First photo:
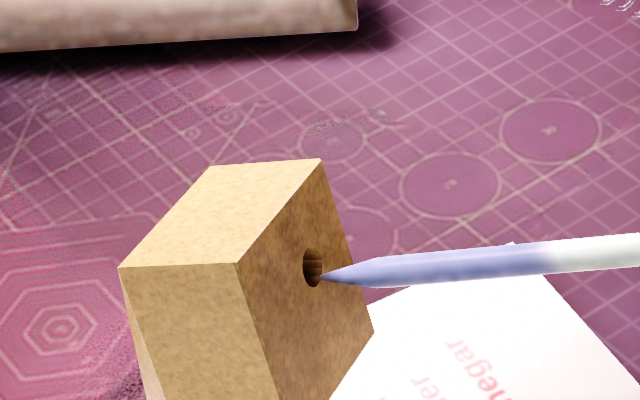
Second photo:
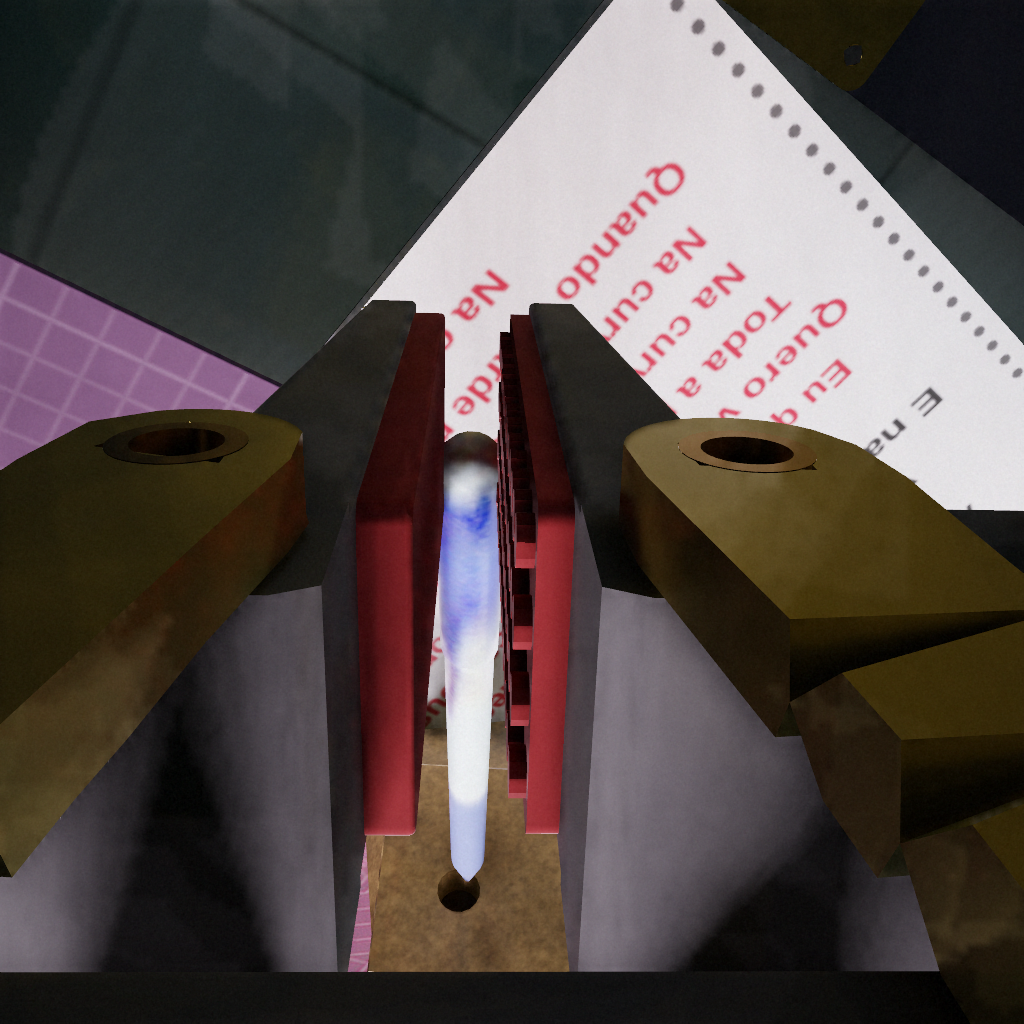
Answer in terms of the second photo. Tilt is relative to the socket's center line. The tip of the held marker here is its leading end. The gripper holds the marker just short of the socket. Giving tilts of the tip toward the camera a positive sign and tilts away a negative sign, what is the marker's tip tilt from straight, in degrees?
-3°
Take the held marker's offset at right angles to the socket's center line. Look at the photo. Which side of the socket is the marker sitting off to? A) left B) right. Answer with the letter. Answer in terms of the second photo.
B
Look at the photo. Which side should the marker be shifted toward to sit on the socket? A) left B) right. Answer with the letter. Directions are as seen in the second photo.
A
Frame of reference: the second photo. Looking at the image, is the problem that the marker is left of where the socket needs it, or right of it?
It's right of it.
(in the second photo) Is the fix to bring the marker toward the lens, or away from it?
Toward the lens, 1.8 mm.
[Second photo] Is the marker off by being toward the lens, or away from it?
Away from the lens, 1.8 mm.
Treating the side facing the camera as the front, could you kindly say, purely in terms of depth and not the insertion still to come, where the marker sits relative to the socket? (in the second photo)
Behind it
